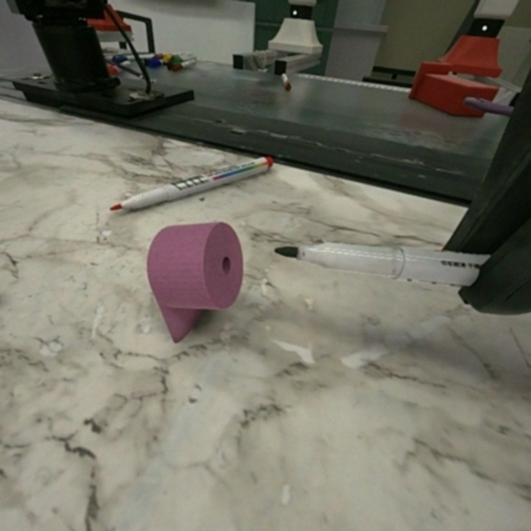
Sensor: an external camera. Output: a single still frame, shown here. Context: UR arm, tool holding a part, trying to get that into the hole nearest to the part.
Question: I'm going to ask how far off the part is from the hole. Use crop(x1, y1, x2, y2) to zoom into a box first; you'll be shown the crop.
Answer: crop(190, 140, 390, 340)
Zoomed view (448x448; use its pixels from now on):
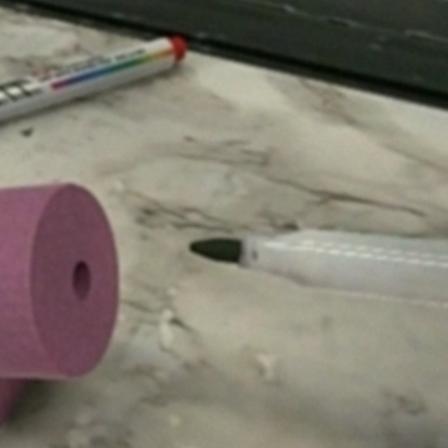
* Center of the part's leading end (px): x=188, y=246
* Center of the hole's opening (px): x=82, y=280
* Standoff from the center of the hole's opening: 18 mm
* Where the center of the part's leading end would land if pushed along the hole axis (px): x=65, y=250
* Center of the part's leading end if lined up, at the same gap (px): x=198, y=278

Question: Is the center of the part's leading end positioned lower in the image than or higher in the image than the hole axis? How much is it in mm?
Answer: Higher, 4 mm

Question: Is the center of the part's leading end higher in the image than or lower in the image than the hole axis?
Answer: Higher

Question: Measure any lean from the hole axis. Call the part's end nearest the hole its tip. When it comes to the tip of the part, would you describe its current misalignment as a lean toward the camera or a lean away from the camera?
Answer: Toward

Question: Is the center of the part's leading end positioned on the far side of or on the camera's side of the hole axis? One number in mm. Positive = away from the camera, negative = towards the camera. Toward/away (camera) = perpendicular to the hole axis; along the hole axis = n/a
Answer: -5

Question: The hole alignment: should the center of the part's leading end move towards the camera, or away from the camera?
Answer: Away

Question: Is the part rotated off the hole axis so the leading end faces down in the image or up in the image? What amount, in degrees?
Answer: Up, 7.5°
